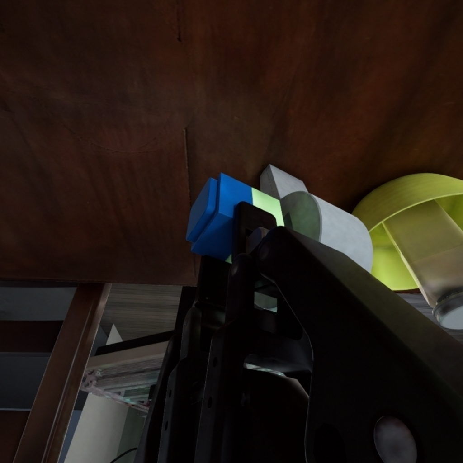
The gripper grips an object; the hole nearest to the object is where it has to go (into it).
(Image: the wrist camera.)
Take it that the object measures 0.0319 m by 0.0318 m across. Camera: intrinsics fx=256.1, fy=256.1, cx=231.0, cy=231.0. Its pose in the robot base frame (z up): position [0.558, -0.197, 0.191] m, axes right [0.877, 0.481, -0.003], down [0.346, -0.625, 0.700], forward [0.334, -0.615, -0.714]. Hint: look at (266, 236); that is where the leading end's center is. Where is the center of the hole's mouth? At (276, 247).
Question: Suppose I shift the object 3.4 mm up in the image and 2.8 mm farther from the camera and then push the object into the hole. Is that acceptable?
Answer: No. That move goes the wrong way. Move the object 3.4 mm down in the image and 2.8 mm farther from the camera. Then guide it straight in.
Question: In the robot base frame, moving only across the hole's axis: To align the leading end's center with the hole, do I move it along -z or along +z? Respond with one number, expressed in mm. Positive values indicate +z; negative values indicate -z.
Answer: +0.1
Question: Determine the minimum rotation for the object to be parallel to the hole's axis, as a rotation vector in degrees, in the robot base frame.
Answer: [0, -1, 1]
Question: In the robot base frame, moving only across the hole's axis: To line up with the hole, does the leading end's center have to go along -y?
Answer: Yes
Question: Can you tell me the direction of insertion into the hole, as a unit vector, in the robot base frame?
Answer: [1.00, 0.00, 0.00]
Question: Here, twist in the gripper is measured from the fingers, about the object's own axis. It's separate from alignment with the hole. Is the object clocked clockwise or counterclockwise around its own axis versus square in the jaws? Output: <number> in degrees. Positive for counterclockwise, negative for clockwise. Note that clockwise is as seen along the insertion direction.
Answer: -0.8
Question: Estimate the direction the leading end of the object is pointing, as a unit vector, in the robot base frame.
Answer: [1.00, -0.01, -0.01]
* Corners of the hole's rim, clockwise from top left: (289, 211), (298, 251), (263, 283), (259, 243)
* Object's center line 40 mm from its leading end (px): (202, 210)
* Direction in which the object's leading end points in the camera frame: [0.87, 0.34, 0.35]
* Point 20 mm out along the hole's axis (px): (248, 235)
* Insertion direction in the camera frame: [0.88, 0.35, 0.33]
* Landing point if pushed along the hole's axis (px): (280, 242)
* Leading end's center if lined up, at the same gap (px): (261, 241)
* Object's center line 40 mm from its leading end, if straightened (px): (202, 210)
